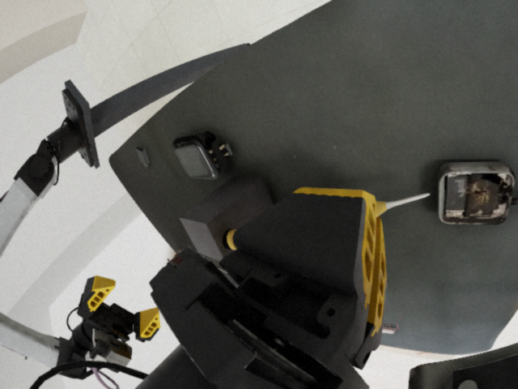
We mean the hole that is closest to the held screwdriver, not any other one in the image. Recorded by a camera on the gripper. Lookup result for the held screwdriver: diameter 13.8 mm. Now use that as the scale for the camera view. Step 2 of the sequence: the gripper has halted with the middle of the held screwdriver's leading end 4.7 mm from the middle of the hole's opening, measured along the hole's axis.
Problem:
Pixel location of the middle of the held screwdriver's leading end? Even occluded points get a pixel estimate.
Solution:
(232, 240)
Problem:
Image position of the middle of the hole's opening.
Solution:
(230, 239)
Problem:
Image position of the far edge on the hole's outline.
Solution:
(237, 240)
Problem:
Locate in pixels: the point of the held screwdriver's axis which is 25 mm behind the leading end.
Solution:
(262, 234)
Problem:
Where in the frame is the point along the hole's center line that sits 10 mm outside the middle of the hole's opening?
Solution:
(240, 241)
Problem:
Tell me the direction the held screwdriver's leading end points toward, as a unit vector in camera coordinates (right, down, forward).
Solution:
[-0.83, 0.25, 0.49]
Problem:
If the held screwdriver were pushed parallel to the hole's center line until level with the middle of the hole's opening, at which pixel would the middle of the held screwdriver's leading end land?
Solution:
(227, 239)
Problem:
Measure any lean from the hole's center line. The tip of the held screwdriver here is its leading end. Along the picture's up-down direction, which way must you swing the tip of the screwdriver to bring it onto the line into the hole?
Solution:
Upward
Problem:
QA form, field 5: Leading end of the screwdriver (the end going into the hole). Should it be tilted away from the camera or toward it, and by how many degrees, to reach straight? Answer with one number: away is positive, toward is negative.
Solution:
3.9°
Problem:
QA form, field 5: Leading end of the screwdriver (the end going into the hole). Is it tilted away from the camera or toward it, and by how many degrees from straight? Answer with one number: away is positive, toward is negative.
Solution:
-3.9°
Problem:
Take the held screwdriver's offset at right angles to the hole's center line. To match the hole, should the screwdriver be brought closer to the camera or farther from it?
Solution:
Farther
